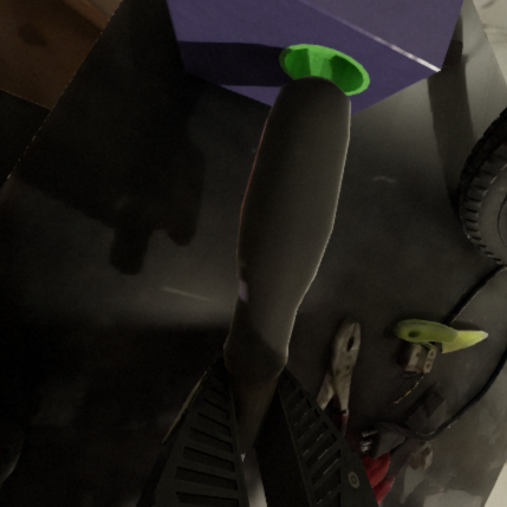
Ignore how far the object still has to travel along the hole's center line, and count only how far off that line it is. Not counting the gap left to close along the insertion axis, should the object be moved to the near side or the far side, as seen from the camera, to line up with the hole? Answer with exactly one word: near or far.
far
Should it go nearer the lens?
No
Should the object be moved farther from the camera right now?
Yes
